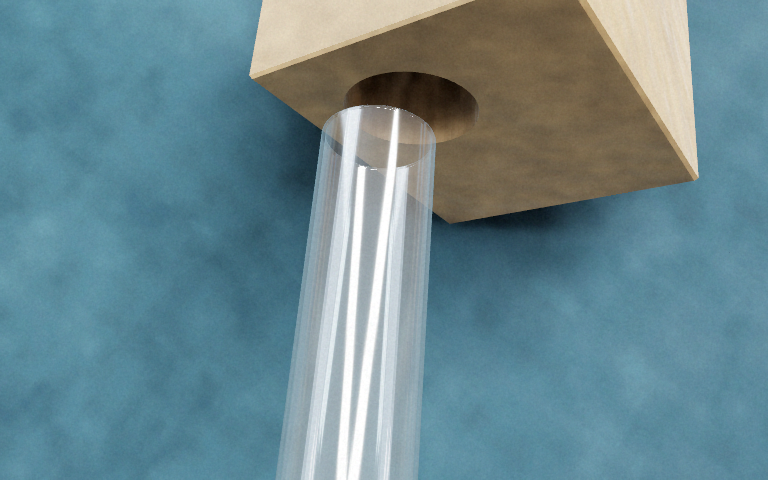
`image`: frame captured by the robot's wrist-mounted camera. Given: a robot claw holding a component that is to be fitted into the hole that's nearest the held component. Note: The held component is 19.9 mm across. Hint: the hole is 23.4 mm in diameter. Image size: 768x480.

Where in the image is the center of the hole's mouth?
(411, 110)

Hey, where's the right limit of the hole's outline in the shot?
(478, 117)

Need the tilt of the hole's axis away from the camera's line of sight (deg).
58.8

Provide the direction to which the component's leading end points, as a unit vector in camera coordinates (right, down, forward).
[0.07, -0.89, 0.45]

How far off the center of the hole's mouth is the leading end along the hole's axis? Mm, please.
4.0 mm

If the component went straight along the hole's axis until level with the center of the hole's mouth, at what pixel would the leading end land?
(380, 118)

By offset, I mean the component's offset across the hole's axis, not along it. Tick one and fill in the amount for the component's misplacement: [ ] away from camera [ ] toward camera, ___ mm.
Away from camera, 3.6 mm

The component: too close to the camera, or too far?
Too far

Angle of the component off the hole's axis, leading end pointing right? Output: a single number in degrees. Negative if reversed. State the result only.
-0.6

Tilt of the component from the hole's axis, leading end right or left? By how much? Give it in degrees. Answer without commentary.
0.6° left

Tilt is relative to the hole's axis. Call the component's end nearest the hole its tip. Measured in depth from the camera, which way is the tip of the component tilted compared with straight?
Away from the camera

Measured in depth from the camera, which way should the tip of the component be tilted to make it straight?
Toward the camera
